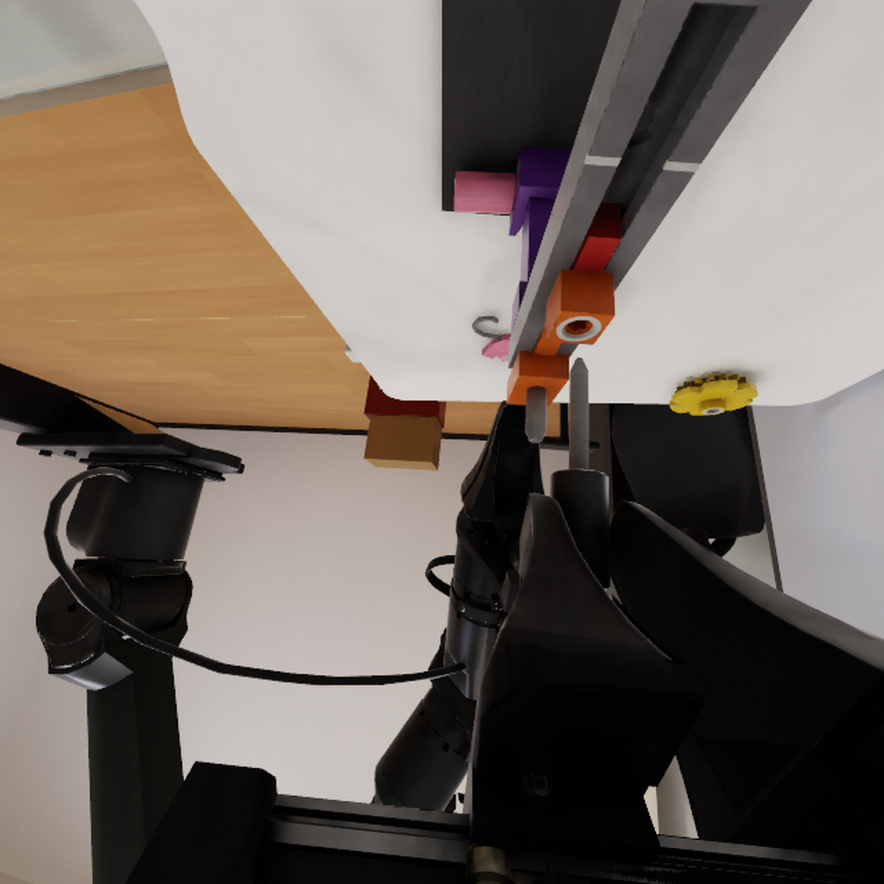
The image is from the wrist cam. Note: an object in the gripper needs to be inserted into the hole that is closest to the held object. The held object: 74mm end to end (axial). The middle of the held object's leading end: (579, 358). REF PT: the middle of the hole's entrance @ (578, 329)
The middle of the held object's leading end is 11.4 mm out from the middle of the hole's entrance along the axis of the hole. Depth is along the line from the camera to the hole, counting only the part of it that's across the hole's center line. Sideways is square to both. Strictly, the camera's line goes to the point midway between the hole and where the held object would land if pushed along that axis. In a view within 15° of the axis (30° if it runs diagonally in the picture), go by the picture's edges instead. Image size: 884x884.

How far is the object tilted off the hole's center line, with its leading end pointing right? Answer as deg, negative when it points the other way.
1
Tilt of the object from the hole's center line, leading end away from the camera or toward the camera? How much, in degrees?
toward, 4 degrees
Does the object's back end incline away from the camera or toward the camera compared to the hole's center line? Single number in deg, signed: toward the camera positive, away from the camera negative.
-4
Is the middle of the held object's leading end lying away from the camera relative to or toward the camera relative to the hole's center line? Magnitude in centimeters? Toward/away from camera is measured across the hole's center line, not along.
away, 0.01 cm
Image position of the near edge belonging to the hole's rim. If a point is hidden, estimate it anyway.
(578, 320)
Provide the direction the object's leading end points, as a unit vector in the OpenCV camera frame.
[0.09, -0.97, 0.22]
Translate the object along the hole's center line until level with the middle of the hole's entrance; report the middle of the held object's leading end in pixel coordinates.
(578, 329)
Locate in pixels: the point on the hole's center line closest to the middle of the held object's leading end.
(578, 358)
